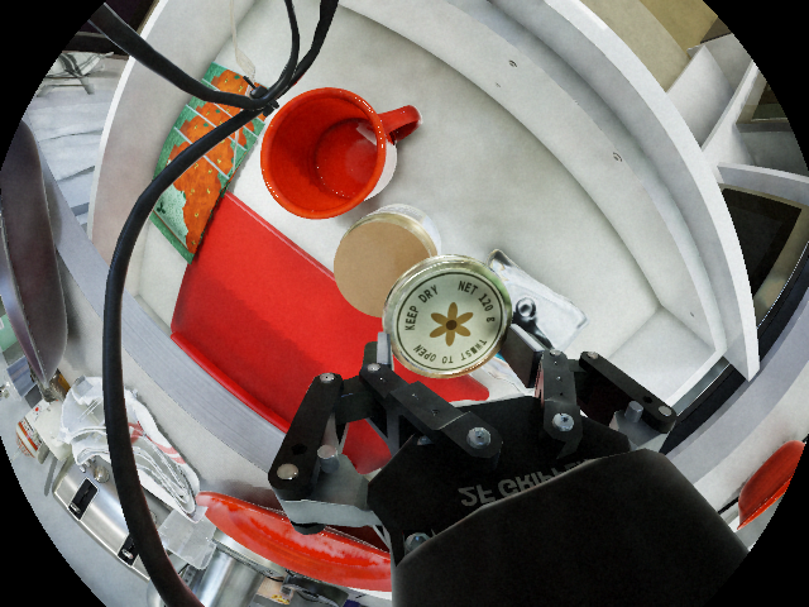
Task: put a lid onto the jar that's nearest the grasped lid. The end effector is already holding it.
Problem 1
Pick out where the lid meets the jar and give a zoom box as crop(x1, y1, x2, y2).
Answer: crop(320, 120, 700, 500)
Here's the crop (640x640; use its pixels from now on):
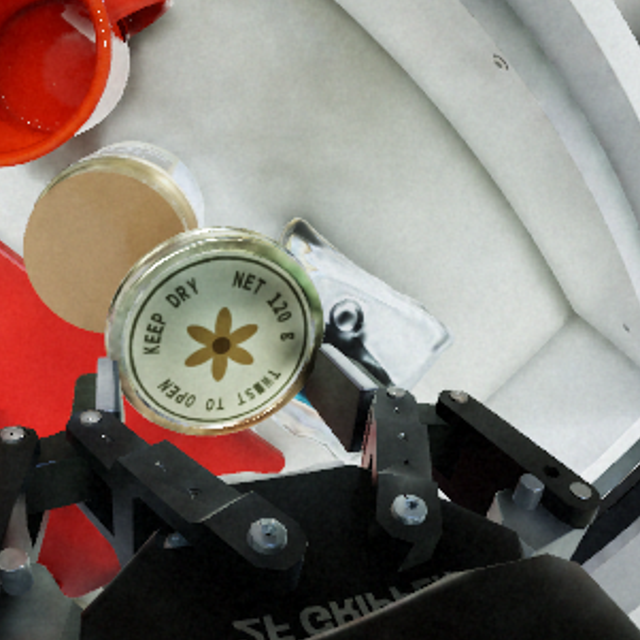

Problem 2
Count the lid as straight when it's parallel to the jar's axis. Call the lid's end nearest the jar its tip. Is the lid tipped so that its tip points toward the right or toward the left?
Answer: Its tip points toward the left.

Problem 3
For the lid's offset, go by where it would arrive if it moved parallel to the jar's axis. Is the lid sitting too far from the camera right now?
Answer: Yes

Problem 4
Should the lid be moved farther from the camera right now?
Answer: No

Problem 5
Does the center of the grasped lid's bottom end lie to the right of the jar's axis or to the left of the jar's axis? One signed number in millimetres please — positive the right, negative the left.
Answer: 47

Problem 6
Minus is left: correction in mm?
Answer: -47 mm

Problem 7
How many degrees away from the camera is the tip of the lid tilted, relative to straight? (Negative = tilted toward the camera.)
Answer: 5°

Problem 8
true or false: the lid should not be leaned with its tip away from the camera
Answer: true

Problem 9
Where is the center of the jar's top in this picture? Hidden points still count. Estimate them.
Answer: (103, 256)

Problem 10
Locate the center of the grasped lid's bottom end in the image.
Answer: (216, 334)

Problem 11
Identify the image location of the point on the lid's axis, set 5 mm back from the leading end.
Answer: (219, 341)

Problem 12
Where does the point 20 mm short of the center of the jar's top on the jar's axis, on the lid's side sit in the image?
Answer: (91, 275)

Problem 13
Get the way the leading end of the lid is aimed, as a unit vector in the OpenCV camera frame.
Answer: [-0.07, -0.38, 0.92]

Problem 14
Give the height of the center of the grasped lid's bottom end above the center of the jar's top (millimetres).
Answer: 32 mm

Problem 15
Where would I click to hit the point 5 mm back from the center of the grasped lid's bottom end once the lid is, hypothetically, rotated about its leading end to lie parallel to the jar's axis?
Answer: (216, 341)

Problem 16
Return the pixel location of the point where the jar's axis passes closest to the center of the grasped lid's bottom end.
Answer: (83, 287)

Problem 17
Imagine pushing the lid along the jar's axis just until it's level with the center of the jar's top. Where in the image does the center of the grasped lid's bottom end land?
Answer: (216, 297)

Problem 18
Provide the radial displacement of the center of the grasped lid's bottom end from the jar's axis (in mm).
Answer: 47 mm
